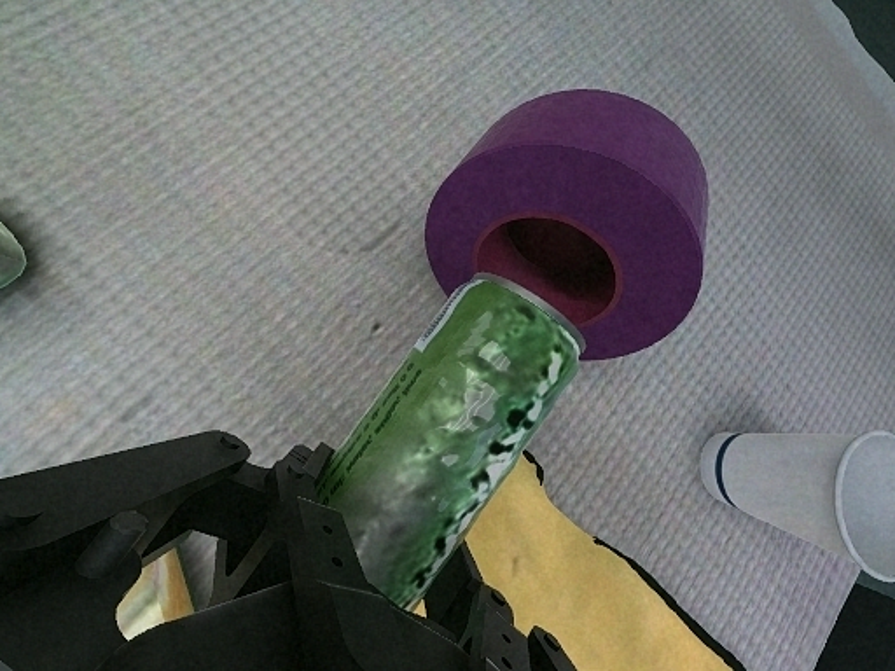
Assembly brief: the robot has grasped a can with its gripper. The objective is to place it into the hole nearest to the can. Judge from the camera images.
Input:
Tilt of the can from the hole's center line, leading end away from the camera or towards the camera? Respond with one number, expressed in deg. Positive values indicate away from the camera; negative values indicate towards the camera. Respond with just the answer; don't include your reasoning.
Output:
-25
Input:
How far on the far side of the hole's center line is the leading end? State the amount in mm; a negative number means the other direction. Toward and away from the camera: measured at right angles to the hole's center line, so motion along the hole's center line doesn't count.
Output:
-5.2
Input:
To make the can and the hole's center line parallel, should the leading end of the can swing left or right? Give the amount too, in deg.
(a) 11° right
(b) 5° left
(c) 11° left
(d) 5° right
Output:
c
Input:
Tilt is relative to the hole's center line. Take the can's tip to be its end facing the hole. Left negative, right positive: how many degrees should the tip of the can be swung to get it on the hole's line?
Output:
-11°
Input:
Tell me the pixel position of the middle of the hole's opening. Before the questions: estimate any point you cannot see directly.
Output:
(540, 278)
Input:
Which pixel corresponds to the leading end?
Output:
(526, 313)
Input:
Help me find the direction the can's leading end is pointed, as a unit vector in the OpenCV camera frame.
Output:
[0.59, -0.81, 0.08]
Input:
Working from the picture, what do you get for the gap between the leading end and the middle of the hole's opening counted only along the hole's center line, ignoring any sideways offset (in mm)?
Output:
26.0
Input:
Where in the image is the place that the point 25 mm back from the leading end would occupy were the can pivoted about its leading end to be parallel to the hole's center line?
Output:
(505, 361)
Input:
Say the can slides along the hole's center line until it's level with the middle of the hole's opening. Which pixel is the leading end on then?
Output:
(545, 271)
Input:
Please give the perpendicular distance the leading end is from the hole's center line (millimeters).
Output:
5.2
